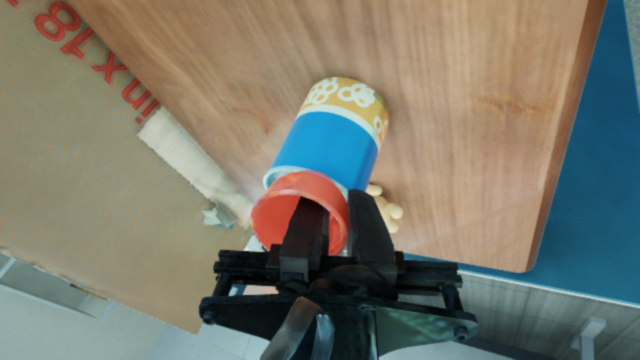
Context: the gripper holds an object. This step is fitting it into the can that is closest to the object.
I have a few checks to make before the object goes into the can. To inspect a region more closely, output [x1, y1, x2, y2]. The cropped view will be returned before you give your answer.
[170, 30, 430, 290]
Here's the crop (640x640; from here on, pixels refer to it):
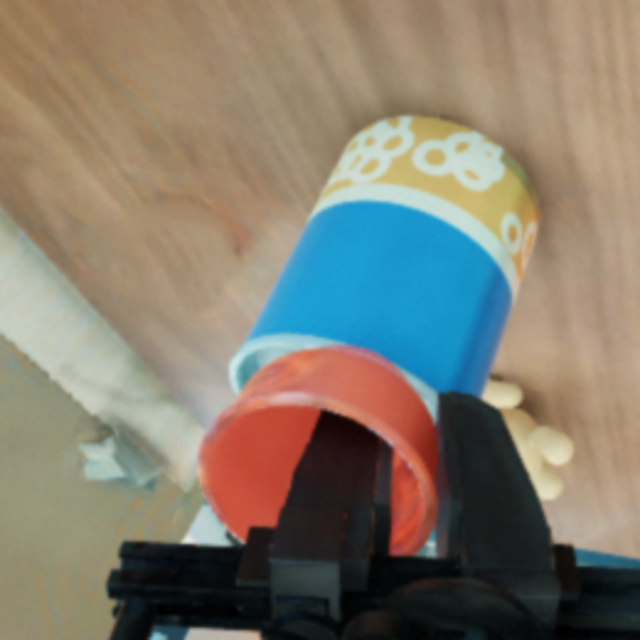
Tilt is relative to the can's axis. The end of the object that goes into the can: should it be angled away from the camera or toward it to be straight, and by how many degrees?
Toward the camera, 23°
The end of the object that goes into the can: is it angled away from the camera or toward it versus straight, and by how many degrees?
Away from the camera, 23°
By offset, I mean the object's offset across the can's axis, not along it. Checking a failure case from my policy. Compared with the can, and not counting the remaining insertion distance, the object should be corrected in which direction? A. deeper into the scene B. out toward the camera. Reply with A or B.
A
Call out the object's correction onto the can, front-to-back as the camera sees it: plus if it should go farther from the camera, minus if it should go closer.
+29.4 mm
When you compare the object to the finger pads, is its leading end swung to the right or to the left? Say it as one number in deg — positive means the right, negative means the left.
9
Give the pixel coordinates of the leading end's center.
[352, 395]
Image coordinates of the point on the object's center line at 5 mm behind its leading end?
[347, 409]
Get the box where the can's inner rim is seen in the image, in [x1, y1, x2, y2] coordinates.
[236, 347, 456, 478]
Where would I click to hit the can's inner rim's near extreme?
[367, 366]
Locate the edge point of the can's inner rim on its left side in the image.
[236, 373]
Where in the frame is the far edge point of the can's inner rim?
[327, 460]
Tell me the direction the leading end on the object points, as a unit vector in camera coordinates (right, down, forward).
[0.22, -0.57, 0.79]
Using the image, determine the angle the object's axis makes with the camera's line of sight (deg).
40°
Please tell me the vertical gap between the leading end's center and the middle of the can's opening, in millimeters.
7.9 mm
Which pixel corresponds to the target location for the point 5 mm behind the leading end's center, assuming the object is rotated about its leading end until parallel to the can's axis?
[344, 414]
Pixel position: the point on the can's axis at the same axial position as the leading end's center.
[333, 445]
